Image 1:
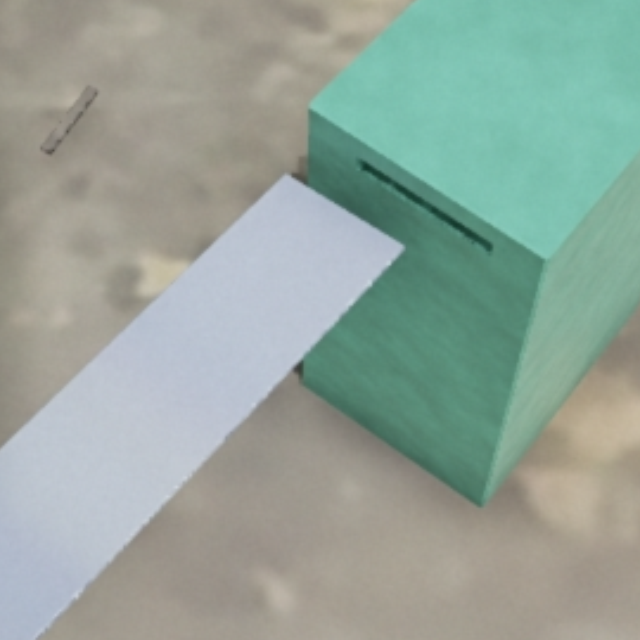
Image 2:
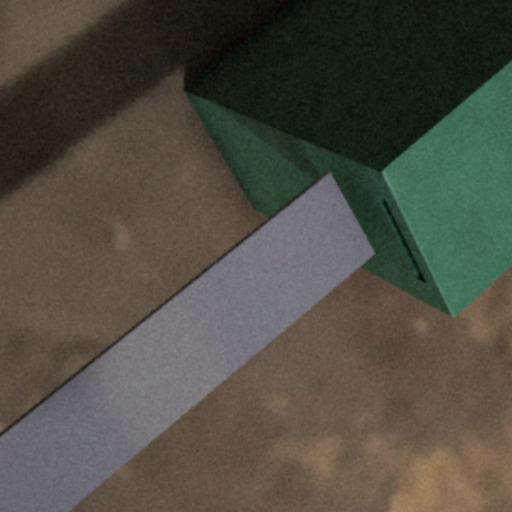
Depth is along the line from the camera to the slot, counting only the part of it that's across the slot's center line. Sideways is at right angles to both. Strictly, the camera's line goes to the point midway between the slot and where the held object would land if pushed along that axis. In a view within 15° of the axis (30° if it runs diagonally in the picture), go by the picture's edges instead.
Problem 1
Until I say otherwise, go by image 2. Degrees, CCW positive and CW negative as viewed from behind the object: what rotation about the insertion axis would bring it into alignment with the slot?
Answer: -5°
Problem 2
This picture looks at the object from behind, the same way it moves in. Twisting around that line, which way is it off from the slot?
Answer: Counterclockwise.
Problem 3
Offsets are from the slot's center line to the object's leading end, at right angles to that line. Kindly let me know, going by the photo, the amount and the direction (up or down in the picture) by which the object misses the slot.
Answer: Up, 10 mm
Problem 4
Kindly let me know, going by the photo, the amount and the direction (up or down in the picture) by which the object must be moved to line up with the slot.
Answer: Down, 10 mm
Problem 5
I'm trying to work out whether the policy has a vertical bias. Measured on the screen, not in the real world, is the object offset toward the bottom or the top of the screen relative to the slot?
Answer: Top
